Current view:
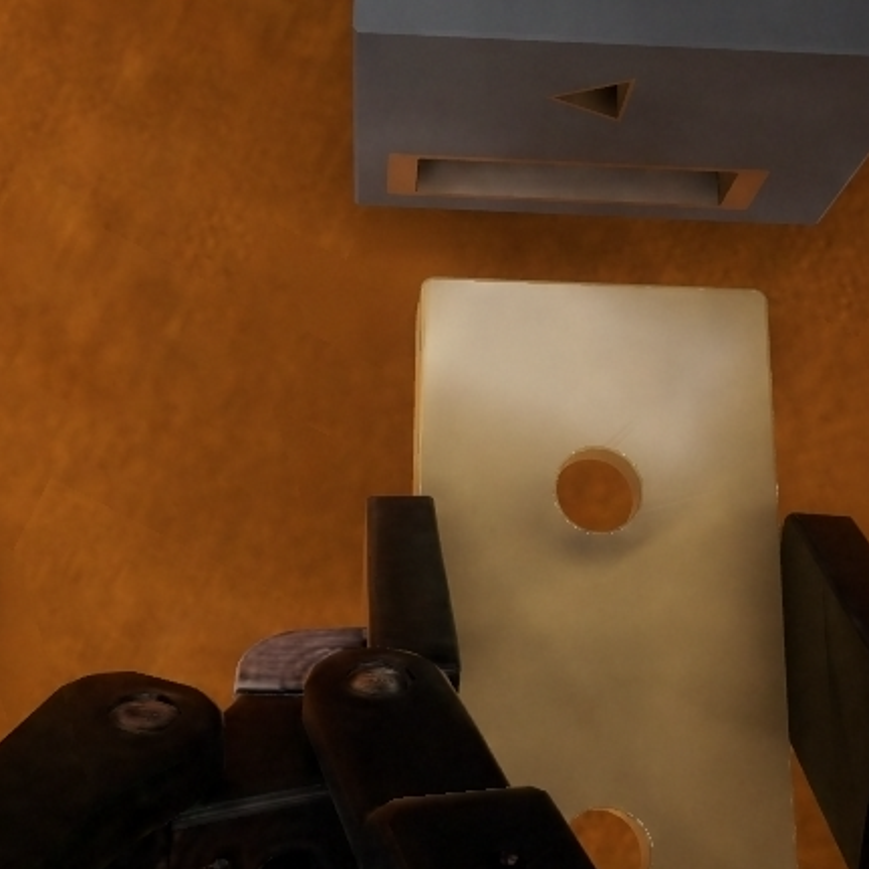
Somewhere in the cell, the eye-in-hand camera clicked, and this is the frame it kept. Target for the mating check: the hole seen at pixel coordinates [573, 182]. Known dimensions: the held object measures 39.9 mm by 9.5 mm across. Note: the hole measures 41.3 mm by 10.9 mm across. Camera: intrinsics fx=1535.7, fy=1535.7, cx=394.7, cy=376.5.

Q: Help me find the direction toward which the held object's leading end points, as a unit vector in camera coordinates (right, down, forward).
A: [0.02, -0.95, 0.30]
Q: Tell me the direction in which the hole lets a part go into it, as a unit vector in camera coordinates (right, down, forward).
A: [0.04, -0.96, 0.28]
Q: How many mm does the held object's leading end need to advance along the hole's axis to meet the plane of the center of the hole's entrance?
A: 21.7 mm
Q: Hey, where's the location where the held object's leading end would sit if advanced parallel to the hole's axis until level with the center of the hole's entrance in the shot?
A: (588,127)
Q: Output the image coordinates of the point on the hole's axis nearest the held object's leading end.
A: (572,339)
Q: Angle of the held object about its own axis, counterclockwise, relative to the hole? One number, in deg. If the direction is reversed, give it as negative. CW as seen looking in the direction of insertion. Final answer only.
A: -1
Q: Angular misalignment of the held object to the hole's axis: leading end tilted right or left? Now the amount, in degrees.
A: left, 1 degree
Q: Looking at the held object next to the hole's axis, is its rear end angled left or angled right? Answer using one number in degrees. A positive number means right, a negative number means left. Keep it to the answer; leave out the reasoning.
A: 1
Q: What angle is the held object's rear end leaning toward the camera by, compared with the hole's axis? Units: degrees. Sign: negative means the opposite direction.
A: 1
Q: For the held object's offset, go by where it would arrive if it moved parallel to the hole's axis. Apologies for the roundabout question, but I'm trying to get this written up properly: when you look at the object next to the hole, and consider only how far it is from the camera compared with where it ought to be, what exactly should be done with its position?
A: Move it farther from the camera
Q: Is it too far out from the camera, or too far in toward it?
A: Too far in toward the camera, 16.3 mm.
